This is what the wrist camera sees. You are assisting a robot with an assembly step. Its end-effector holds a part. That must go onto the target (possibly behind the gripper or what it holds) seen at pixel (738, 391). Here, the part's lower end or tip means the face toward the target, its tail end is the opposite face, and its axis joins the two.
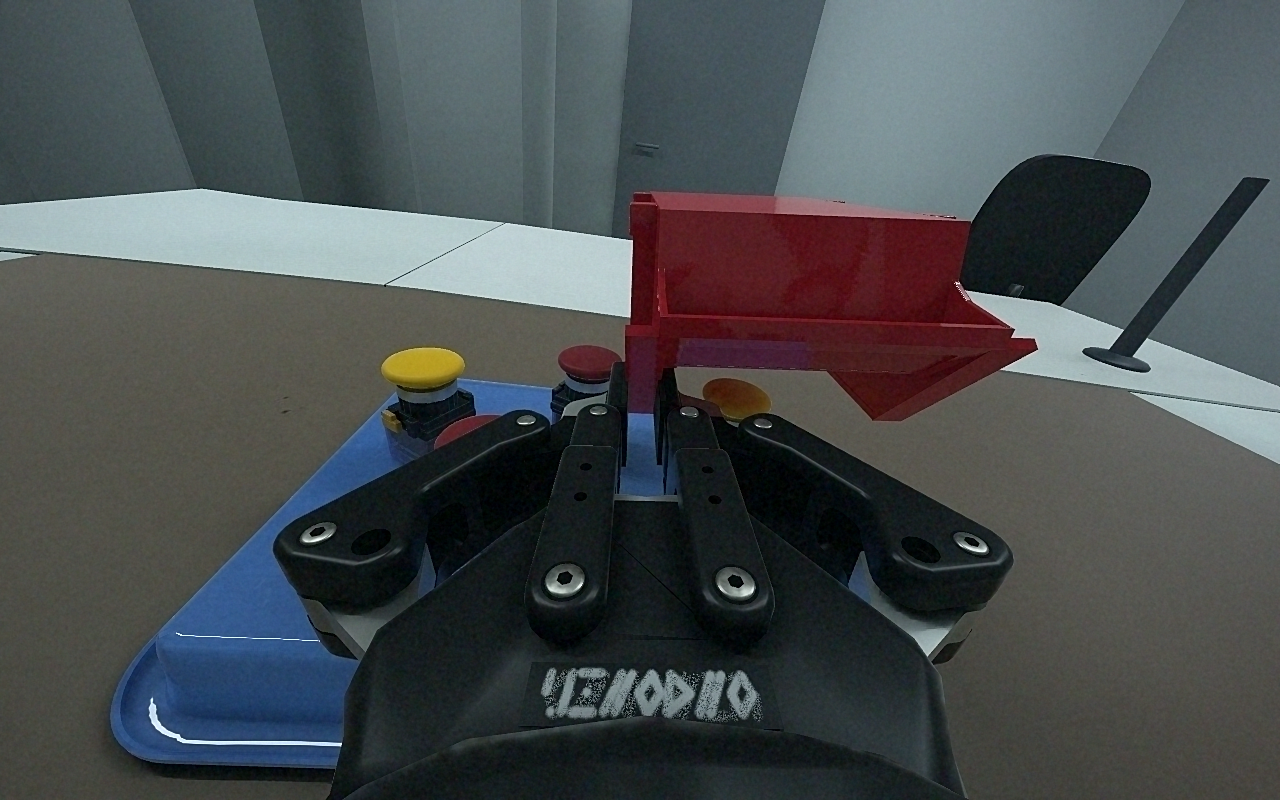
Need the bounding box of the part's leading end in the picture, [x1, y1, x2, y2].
[625, 310, 902, 423]

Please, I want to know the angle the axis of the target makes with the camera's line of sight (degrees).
63.6

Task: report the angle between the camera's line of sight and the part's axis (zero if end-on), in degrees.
69.1

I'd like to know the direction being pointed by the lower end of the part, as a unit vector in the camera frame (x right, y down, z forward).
[-0.04, 0.88, 0.48]

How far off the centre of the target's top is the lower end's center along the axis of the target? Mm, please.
22.5 mm

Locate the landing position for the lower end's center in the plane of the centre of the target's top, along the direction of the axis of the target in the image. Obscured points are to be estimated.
[721, 387]

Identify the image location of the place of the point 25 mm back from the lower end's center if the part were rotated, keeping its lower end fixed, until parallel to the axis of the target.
[742, 308]

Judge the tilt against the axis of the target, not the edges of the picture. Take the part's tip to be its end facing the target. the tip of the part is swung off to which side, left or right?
right

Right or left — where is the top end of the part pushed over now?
It is pushed over to the left.
